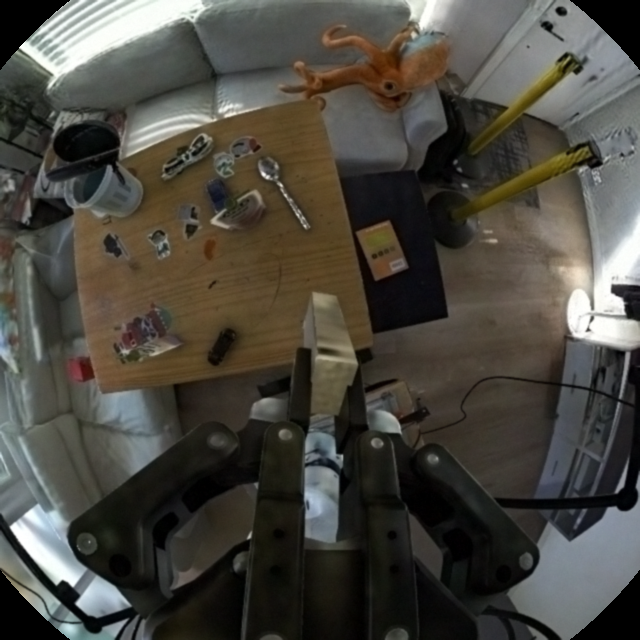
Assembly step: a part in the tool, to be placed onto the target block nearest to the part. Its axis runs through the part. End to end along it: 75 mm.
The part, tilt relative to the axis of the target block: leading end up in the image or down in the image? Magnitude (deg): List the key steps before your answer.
Leading end at [319, 312]
50 mm back along its center line: [325, 356]
If it were straight, that would be at [320, 319]
The difference has a component of 38.1 px down in the image
At about 2.3 px/mm, that's 38.1 / 2.3 = 16.6 mm
Its rear end leans asin(16.6 / 50) = 19° that way, so its leading end points up in the image
Final answer: Up, 19°

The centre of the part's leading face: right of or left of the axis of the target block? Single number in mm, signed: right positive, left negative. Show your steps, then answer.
Leading end at [319, 312], target block at [319, 312]
Gap along the axis ≈ 4.6 mm
Pushed straight on, it lands at [319, 312]
Its miss has a component of 0.3 px right
Scale that way ≈ 1.62 px/mm
Offset = 0.3 / 1.62 = 0.2 mm
Final answer: 0.2

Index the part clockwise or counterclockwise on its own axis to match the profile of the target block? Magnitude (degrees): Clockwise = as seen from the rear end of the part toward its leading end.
Clockwise, 5°

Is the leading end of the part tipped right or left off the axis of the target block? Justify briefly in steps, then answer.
Leading end at [319, 312]
50 mm back along its center line: [325, 356]
If it were straight, that would be at [320, 319]
The difference has a component of 5.0 px right
At about 2.33 px/mm, that's 5.0 / 2.33 = 2.1 mm
Its rear end leans asin(2.1 / 50) = 2° that way, so its leading end points left
Final answer: Left
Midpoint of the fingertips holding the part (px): [324, 368]
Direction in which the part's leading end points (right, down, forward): [-0.05, -0.40, 0.91]
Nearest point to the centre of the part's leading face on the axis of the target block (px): [319, 312]
